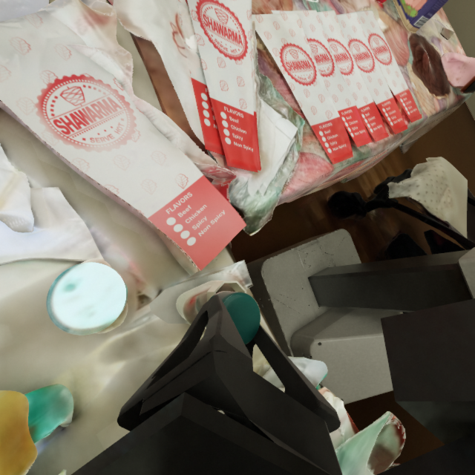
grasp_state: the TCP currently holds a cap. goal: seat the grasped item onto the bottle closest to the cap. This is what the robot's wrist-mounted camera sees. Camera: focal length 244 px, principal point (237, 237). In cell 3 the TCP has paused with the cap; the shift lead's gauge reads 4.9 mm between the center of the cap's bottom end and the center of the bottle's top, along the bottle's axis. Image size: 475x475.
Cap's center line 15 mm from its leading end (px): (235, 318)
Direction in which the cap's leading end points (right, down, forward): [-0.52, 0.14, 0.84]
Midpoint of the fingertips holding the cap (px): (231, 313)
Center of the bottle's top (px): (230, 298)
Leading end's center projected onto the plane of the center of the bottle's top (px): (222, 314)
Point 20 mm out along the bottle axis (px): (241, 299)
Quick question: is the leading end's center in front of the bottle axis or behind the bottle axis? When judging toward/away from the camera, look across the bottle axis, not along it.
In front
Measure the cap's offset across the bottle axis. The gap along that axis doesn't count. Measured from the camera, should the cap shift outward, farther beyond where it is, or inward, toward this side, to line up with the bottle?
Outward
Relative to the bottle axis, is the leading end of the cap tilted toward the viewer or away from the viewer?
Toward
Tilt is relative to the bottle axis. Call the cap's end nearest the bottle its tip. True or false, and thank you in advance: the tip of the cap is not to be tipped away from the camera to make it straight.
False
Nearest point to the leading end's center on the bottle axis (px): (233, 299)
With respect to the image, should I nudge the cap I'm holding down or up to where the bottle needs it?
up
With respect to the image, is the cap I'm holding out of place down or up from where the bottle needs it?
down
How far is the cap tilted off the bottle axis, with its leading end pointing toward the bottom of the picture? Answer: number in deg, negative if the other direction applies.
-2.1
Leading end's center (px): (224, 315)
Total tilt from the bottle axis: 7.7°
